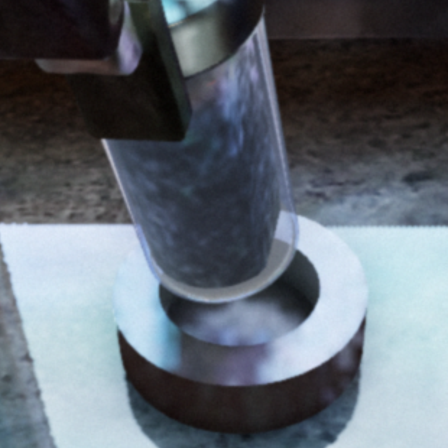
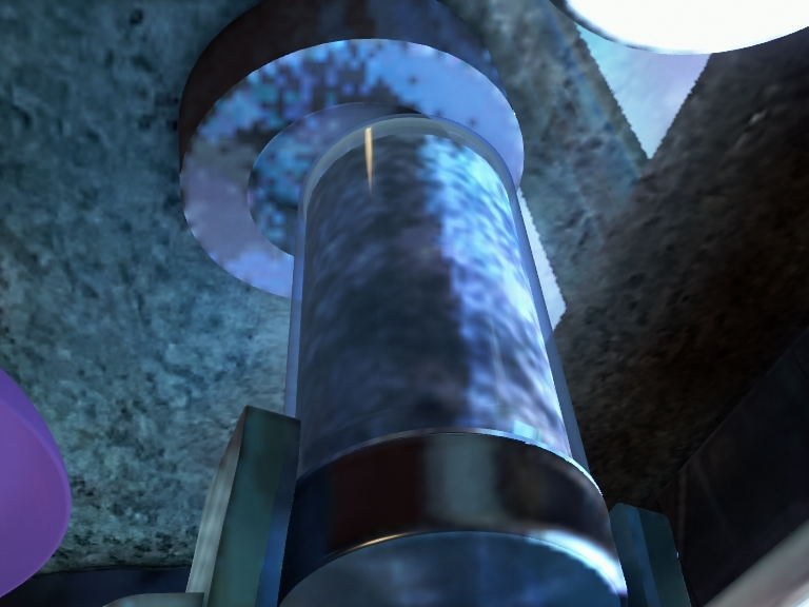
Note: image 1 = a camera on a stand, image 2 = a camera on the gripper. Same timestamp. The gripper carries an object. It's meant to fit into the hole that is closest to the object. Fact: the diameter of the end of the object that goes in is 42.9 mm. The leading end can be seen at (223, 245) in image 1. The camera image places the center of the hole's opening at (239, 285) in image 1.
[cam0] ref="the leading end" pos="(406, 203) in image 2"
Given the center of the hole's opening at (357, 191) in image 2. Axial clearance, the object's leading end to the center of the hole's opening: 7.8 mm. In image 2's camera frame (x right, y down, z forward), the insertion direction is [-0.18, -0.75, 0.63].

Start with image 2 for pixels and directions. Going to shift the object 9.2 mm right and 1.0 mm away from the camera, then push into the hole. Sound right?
No. That move goes the wrong way. Swing the object's tail end 5.7 degrees right and 10.1 degrees away from the camera, pivoting on its leading end. Move the object 9.2 mm left and 1.0 mm away from the camera. Then guide it straight in.
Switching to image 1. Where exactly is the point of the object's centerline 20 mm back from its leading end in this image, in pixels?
(210, 197)
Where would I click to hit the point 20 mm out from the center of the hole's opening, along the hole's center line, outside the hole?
(236, 231)
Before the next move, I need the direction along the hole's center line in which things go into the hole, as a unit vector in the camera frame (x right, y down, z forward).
[0.05, 0.73, 0.69]
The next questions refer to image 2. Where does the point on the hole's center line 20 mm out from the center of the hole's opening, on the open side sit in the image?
(372, 261)
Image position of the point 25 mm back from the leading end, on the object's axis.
(414, 283)
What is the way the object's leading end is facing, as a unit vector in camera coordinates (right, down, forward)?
[-0.05, -0.65, 0.75]
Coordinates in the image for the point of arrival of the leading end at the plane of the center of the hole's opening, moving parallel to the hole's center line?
(399, 177)
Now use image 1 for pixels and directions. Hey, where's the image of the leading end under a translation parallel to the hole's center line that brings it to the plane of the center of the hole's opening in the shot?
(224, 265)
